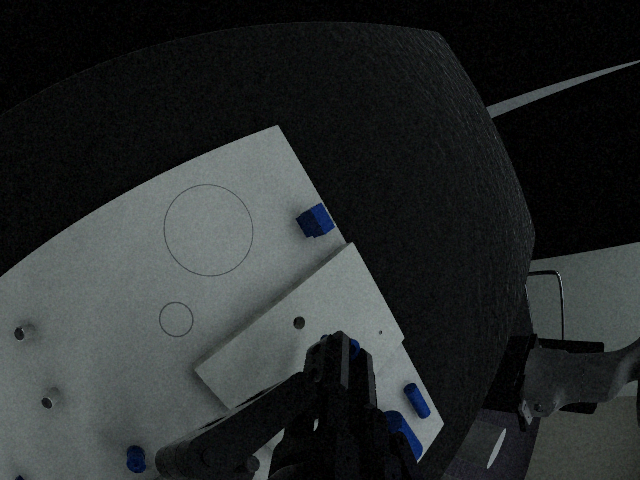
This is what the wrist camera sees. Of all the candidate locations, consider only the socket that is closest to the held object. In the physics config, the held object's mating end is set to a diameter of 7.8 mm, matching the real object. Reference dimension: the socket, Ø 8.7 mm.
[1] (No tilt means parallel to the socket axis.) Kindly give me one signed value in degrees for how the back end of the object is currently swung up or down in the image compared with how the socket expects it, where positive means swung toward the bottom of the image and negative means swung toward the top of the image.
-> +5°
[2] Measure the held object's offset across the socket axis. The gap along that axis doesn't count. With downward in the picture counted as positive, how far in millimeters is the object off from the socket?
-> +7.9 mm
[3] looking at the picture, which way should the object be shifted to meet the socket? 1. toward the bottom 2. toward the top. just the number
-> 2
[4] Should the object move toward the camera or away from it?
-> toward
